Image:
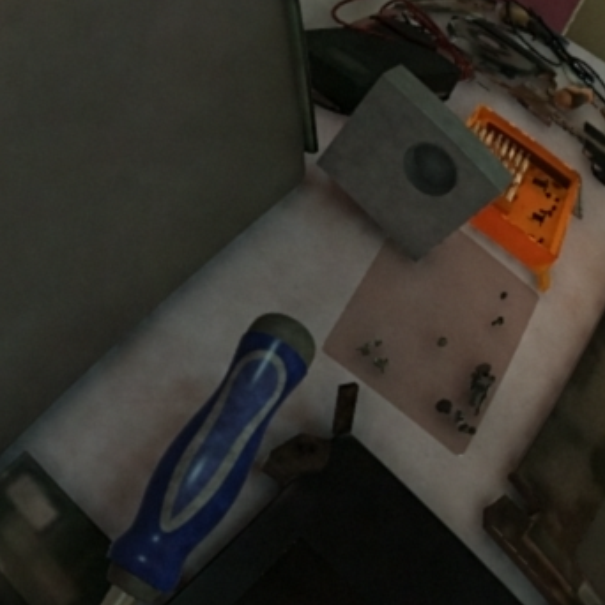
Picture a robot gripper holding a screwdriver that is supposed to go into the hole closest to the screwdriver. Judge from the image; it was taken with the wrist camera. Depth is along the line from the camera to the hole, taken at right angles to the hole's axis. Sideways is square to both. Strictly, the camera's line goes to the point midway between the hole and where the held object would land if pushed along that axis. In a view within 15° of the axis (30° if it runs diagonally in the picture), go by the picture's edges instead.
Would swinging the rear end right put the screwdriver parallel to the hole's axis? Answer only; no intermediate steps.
No

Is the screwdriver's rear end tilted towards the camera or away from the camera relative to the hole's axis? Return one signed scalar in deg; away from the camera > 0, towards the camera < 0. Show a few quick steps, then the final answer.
If it were straight, the screwdriver would be seen about 54° from end-on
It's seen about 60° from end-on
Its rear end leans 60 - 54 = 6° away from the camera, so its leading end points towards the camera
Answer: +6
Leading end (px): [291, 326]
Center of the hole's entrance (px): [429, 169]
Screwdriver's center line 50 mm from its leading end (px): [210, 458]
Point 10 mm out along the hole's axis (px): [421, 177]
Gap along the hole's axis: 122.9 mm
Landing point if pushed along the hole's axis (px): [439, 177]
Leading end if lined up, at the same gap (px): [278, 315]
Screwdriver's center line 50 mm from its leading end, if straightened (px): [187, 432]
